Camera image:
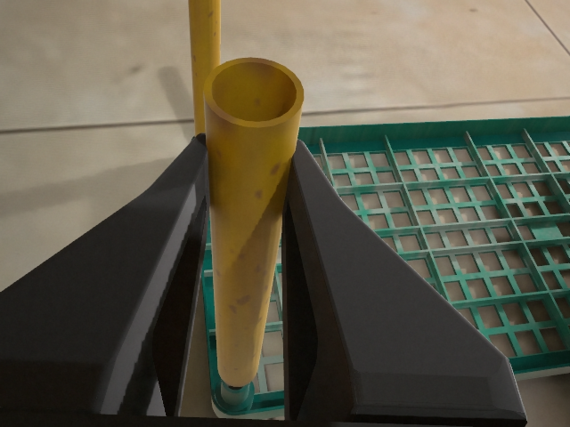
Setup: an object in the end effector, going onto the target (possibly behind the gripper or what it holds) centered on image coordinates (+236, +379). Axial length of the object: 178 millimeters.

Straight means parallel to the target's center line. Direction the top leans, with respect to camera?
Toward the camera.

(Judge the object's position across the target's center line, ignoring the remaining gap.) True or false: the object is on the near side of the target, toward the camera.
True
